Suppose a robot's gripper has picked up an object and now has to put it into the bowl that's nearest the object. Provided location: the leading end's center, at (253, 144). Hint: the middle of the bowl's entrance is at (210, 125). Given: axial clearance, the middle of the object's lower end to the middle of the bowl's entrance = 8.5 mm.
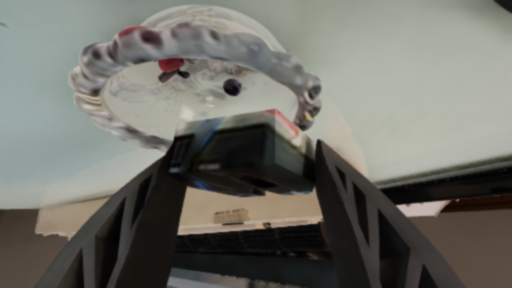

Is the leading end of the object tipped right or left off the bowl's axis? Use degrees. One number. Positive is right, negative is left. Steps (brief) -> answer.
Leading end at (253, 144)
10 mm back along its center line: (253, 168)
If it were straight, that would be at (254, 169)
The difference has a component of 1.0 px left
At about 2.59 px/mm, that's 1.0 / 2.59 = 0.4 mm
Its rear end leans asin(0.4 / 10) = 2° that way, so its leading end points right
Answer: 2

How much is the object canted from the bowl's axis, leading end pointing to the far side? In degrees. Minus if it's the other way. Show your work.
If it were straight, the object would be seen about 70° from end-on
It's seen about 67° from end-on
Its rear end leans 70 - 67 = 3° to the near side, so its leading end points to the far side
Answer: 3
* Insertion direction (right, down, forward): [-0.04, -0.94, 0.34]
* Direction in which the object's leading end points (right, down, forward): [0.00, -0.92, 0.39]
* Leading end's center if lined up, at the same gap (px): (209, 145)
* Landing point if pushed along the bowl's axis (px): (252, 125)
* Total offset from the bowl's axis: 17.3 mm
